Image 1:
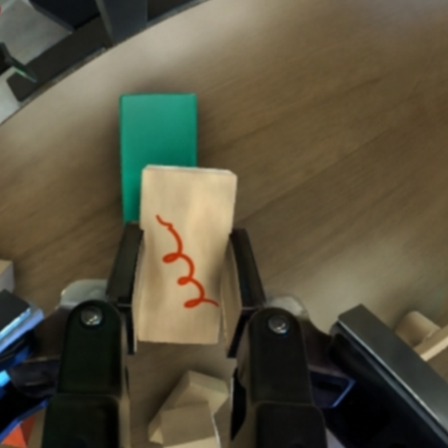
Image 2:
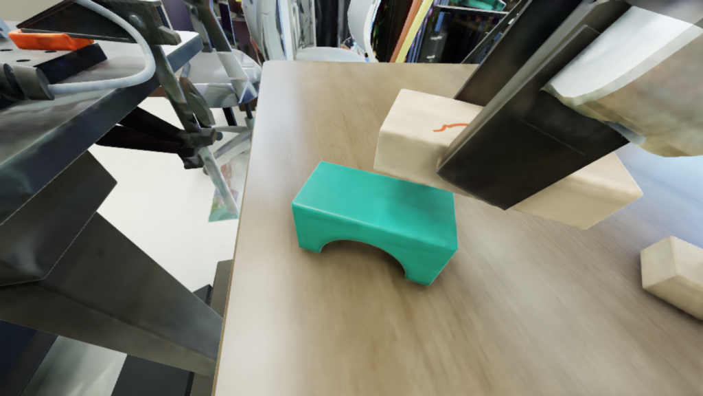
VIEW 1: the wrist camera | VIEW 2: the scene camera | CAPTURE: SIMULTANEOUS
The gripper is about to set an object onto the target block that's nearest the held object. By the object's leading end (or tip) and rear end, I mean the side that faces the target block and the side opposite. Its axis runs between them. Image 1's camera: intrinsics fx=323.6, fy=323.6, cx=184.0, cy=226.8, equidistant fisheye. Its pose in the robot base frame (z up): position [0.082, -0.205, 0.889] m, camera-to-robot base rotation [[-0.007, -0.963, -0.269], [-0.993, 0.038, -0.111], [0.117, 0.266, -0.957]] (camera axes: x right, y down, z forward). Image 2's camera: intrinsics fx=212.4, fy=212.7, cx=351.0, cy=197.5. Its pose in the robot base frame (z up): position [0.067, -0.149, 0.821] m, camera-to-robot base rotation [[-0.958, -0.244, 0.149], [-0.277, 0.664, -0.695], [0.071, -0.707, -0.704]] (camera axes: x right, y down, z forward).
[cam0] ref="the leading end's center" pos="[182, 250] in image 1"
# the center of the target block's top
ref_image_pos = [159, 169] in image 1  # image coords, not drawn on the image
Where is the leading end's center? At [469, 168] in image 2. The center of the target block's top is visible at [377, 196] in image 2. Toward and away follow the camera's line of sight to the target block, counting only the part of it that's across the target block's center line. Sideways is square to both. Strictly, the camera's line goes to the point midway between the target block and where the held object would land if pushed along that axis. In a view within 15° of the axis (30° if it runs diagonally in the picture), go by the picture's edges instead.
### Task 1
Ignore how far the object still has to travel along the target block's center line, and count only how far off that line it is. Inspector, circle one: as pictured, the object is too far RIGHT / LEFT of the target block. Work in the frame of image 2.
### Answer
Right
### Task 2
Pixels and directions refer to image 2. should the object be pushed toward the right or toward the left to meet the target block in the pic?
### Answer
toward the left
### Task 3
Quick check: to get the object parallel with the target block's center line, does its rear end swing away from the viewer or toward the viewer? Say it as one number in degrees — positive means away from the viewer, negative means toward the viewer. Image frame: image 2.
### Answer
+5
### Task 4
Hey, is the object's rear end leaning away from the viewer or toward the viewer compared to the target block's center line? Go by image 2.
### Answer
toward
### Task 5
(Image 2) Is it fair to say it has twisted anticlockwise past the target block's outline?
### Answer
No
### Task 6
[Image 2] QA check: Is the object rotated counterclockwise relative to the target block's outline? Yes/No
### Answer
No
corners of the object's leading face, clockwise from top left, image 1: [146, 164], [229, 170], [213, 322], [141, 319]
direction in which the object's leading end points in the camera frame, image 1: [-0.02, -0.27, 0.96]
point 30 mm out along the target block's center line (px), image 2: [393, 123]
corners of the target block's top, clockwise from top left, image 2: [320, 159], [454, 190], [460, 250], [288, 204]
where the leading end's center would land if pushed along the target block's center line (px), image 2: [450, 202]
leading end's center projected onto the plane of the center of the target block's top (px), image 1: [177, 237]
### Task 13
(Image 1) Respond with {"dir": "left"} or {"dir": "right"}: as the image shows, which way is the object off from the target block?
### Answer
{"dir": "right"}
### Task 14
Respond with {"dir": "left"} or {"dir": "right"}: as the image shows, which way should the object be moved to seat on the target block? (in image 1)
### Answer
{"dir": "left"}
